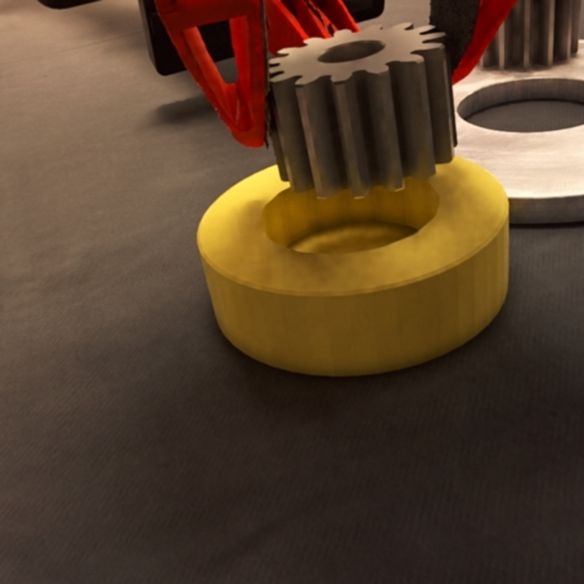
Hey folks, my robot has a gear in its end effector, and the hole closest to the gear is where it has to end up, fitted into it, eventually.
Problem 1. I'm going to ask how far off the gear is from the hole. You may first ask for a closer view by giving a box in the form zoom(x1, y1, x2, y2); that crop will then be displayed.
zoom(130, 0, 490, 360)
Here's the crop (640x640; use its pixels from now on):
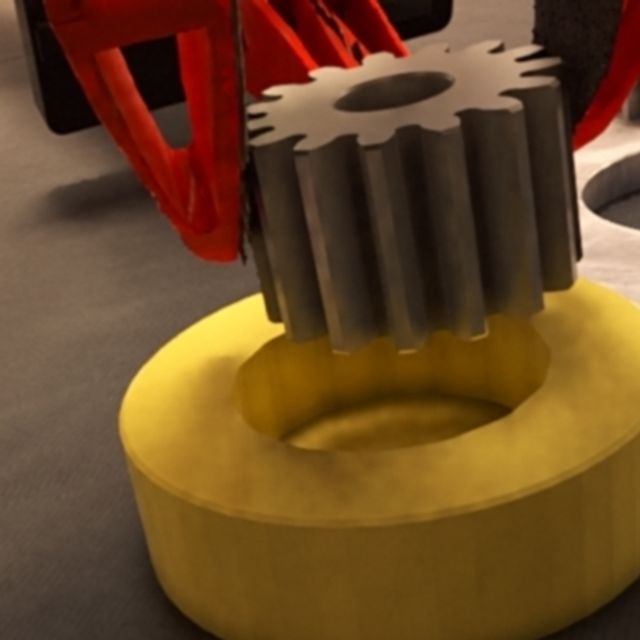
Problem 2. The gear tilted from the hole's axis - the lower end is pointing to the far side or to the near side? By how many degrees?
Near side, 1.2°
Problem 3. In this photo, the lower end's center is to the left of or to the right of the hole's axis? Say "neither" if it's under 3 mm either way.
Right
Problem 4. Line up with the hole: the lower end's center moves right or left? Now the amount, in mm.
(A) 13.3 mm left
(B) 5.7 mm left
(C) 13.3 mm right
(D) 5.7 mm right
B
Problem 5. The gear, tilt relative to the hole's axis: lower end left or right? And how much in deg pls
Right, 2.8°
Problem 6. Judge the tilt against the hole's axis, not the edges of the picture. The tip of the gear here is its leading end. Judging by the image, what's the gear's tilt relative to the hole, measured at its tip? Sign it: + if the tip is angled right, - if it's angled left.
2.8°
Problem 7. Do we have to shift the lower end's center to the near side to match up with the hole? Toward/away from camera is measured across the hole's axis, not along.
Yes
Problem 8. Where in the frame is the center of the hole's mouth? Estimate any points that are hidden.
(388, 369)
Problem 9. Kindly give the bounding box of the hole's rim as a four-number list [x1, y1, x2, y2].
[231, 299, 551, 451]
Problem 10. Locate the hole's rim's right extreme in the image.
(550, 349)
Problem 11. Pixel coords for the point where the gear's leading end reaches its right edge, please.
(582, 255)
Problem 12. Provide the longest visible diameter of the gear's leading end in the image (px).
318 px
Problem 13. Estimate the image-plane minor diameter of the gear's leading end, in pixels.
123 px
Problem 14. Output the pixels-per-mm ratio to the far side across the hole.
3.4
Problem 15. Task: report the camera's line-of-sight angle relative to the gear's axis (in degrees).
67.6°
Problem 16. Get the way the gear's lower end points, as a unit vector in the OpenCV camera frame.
[0.20, 0.83, 0.52]
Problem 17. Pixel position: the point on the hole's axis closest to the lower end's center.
(380, 306)
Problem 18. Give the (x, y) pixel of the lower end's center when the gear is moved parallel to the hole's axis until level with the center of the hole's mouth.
(428, 345)
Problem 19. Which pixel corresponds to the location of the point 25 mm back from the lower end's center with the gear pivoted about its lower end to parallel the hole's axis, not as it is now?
(402, 97)
